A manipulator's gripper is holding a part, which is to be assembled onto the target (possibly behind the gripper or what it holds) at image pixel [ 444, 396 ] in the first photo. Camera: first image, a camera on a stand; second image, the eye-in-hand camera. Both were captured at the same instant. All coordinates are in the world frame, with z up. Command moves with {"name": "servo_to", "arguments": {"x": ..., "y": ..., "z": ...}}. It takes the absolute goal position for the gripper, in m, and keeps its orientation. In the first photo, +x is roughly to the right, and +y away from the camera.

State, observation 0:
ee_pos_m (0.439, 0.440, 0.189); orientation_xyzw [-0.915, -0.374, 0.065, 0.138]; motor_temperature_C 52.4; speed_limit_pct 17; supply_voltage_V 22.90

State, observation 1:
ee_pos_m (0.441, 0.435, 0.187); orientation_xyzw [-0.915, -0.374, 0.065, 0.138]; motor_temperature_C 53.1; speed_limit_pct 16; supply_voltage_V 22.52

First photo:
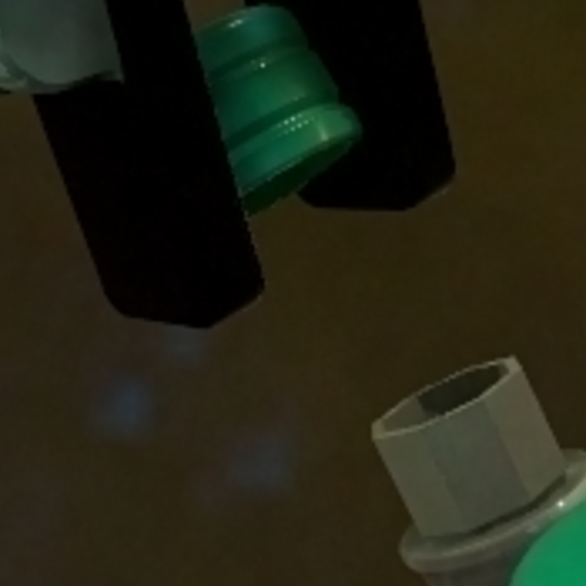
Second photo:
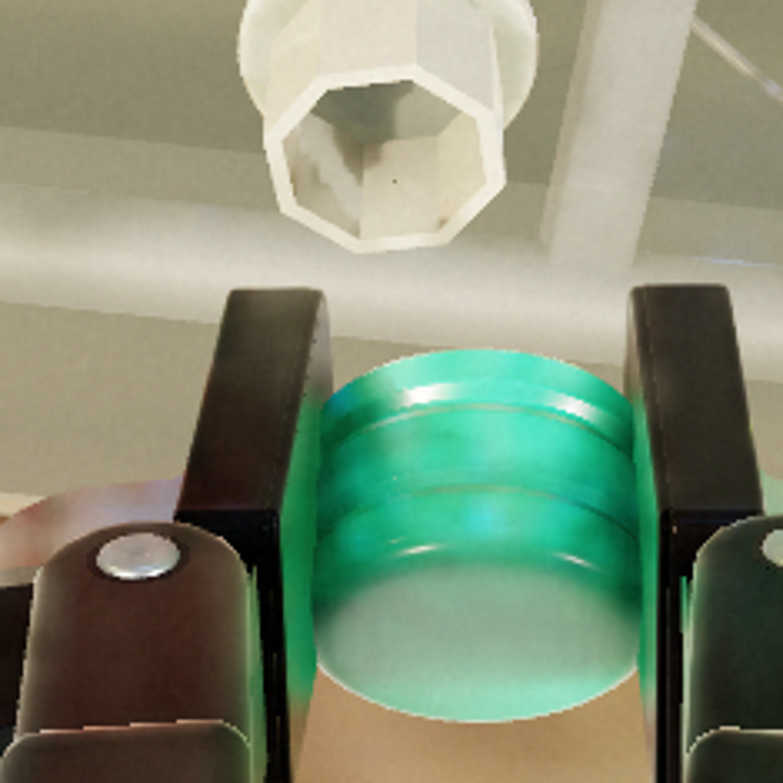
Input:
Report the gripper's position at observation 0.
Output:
(0.439, 0.440, 0.189)
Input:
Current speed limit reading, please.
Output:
16%
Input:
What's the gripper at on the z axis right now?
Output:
0.187
